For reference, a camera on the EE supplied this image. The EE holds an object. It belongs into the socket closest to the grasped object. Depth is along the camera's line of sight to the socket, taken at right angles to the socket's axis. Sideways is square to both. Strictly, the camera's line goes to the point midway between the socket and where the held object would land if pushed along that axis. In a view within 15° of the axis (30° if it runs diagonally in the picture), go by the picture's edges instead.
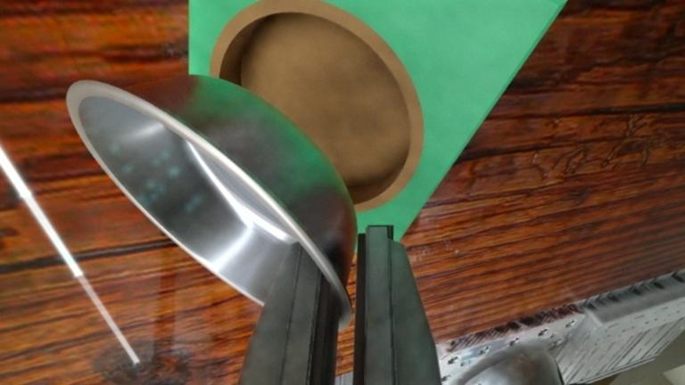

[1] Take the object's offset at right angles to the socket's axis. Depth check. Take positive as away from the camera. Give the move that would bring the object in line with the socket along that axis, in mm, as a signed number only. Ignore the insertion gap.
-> +4.3

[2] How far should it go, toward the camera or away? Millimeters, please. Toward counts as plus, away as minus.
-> -4.3 mm

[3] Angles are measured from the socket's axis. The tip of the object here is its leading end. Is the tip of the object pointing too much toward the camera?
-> Yes
